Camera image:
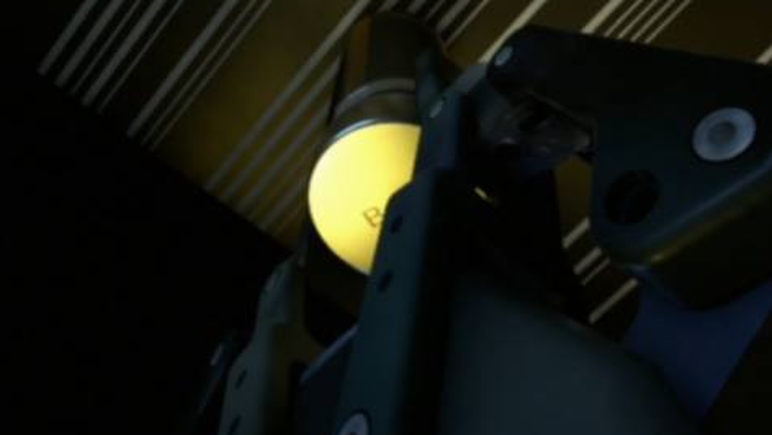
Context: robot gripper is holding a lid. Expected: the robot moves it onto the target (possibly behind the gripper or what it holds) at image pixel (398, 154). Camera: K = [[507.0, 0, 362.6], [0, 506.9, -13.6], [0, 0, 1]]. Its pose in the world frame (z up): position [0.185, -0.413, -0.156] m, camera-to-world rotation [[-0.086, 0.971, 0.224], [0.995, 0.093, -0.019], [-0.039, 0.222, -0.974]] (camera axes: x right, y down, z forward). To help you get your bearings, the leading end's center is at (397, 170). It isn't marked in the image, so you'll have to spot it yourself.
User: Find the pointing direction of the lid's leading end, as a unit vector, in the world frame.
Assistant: [0.00, 0.05, -1.00]
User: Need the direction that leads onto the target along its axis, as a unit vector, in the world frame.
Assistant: [0.00, 0.00, -1.00]
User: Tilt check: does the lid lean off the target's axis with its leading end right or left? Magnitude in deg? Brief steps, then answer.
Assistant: Leading end at (397, 170)
10 mm back along its center line: (396, 193)
If it were straight, that would be at (398, 194)
The difference has a component of 1.9 px left
At about 4.1 px/mm, that's 1.9 / 4.1 = 0.5 mm
Its back end leans asin(0.5 / 10) = 3° that way, so its leading end points right
Answer: Right, 3°
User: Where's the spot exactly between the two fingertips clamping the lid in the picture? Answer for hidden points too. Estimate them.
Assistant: (397, 127)
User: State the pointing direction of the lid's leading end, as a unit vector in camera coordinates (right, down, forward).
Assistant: [0.09, -0.22, 0.97]
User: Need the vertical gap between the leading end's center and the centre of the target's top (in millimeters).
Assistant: 8.6 mm
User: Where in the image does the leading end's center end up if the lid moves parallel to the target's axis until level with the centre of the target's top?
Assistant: (396, 153)
